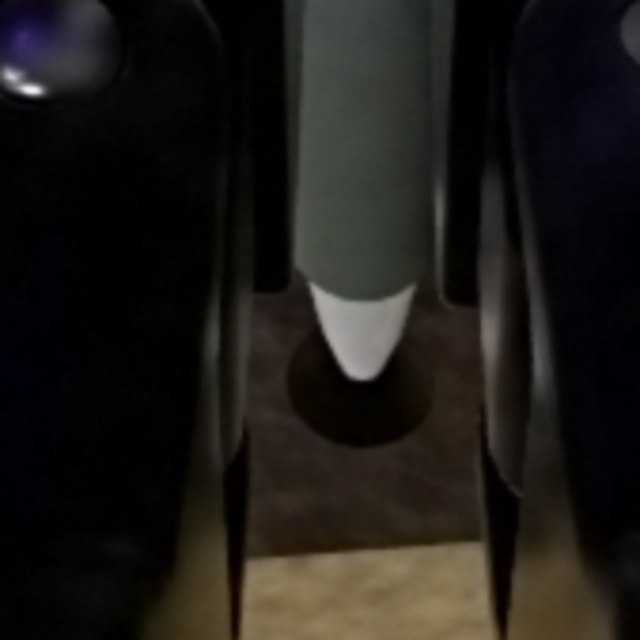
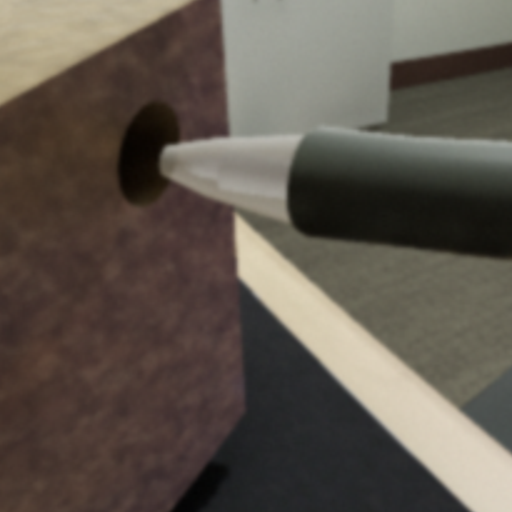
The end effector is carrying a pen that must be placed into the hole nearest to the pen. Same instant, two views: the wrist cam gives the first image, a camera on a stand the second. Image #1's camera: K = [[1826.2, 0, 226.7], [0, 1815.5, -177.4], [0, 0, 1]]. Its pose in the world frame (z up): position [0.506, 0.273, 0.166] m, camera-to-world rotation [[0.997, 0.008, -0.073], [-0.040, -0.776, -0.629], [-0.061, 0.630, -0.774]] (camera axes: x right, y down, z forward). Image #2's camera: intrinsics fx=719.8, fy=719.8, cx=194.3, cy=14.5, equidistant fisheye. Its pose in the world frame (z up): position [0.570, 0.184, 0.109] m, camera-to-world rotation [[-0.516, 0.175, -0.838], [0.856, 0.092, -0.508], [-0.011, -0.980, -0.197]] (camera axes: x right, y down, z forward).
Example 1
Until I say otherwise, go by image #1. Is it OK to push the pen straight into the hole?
No. Tilt the pen's rear end 4° farther from the camera, pivoting on its leading end. Then guide it straight in.
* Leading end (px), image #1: (362, 360)
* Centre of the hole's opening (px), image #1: (361, 380)
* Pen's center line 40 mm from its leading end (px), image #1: (364, 52)
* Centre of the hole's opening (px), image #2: (150, 154)
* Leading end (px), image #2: (168, 161)
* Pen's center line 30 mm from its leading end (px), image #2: (430, 194)
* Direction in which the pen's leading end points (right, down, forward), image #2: [-0.85, -0.02, 0.52]
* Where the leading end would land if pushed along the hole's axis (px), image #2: (150, 157)
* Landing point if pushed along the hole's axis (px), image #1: (361, 377)
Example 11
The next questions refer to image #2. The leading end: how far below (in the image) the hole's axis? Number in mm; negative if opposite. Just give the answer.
0.3
